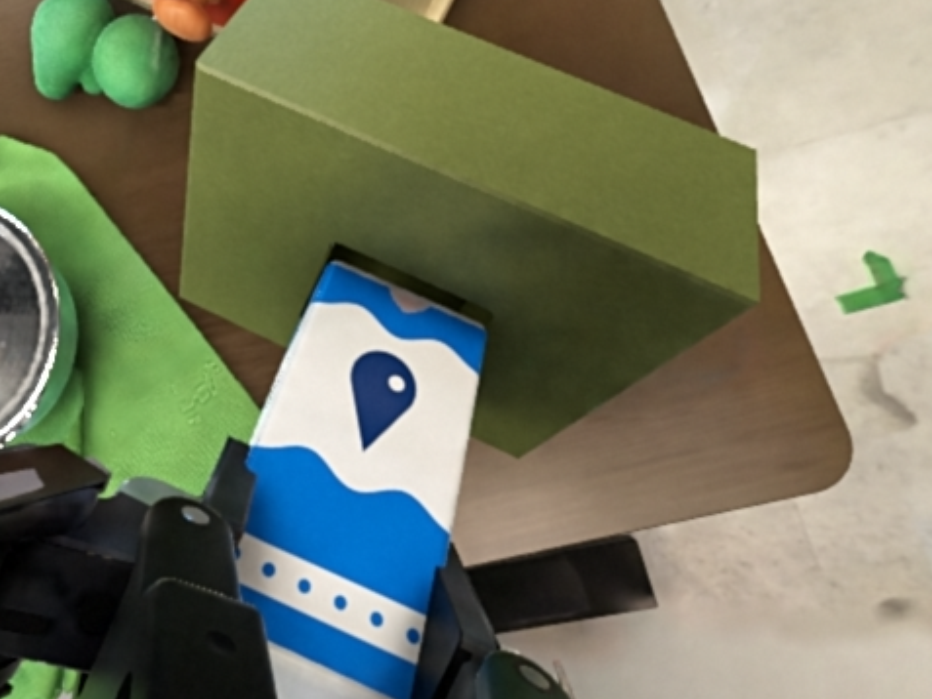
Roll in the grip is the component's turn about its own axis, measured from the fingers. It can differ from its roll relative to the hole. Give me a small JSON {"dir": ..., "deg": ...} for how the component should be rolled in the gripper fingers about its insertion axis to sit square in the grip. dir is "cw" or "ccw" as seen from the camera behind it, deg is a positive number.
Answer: {"dir": "cw", "deg": 2}
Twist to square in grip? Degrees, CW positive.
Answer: +2°
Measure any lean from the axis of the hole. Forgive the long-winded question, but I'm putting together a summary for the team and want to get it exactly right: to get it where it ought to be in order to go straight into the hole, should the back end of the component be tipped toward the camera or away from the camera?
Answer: Away
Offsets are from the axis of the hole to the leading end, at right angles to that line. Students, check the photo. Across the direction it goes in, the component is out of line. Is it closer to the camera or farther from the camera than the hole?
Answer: Farther
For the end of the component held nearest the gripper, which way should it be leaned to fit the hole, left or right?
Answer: left
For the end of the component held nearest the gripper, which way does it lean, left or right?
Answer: right
